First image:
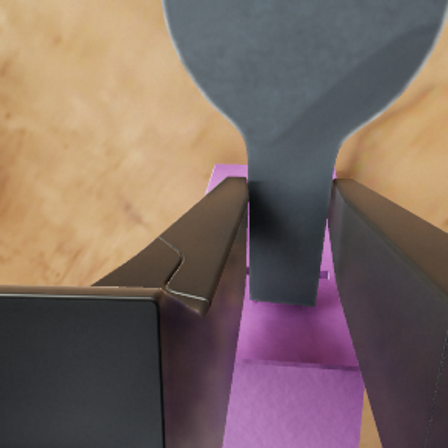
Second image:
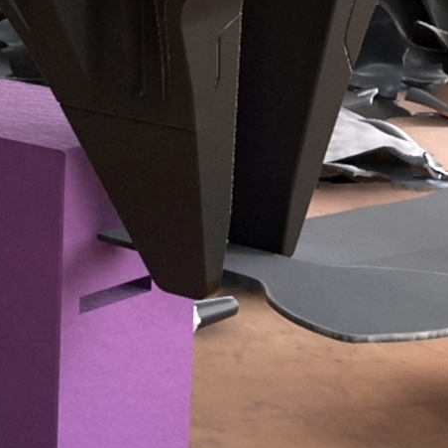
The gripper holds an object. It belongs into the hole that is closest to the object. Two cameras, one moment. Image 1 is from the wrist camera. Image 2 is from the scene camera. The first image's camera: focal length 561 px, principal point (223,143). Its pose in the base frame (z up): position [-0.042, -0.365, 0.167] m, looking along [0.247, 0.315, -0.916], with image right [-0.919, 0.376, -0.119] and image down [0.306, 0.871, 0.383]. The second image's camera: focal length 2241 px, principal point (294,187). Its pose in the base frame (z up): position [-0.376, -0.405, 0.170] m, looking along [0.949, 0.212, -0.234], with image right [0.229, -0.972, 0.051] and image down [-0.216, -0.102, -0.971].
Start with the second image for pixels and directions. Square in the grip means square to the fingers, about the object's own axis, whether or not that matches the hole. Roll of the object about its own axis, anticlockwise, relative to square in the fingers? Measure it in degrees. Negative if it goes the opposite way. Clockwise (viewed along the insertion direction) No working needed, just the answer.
-8

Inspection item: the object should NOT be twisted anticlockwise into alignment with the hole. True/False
False

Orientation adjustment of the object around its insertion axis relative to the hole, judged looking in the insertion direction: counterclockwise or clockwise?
counterclockwise

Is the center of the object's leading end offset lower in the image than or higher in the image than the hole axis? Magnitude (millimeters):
higher, 10.9 mm

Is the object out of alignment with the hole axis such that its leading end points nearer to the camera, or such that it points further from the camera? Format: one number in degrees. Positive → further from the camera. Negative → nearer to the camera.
2

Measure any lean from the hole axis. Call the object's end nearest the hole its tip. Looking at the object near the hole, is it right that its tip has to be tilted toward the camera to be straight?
Yes

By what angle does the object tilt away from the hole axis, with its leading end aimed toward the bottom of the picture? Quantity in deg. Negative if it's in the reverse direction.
-1

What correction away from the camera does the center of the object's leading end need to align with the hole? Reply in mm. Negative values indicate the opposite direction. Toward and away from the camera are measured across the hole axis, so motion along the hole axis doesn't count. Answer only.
3.7

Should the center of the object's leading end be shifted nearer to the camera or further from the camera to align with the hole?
further

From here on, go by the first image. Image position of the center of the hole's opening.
(283,272)

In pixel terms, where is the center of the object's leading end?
(282,302)

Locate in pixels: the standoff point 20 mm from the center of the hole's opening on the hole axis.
(285,195)

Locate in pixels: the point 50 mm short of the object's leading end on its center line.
(296,69)

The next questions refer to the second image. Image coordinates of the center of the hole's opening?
(116,293)

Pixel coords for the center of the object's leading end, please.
(122,231)

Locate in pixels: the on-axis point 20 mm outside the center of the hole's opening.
(208,317)

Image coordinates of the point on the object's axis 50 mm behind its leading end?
(359,293)

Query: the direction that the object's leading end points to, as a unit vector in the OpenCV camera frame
[-0.81, -0.19, 0.56]

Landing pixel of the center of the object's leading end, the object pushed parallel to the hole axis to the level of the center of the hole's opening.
(118,230)

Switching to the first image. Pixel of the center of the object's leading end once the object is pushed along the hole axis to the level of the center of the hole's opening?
(282,304)
